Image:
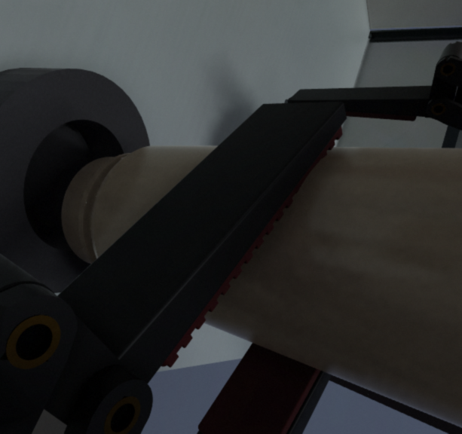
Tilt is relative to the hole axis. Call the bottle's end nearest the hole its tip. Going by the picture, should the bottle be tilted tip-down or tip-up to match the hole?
tip-up
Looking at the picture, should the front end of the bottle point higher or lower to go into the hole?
higher
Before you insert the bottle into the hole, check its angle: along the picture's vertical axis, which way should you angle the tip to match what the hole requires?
Up
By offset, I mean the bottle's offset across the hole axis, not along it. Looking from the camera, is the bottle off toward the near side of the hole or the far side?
Far side
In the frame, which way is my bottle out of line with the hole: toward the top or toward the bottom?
bottom
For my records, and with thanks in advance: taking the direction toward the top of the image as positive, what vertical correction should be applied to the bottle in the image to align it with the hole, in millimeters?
+6.8 mm
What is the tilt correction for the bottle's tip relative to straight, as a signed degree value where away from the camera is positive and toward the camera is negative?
-9°
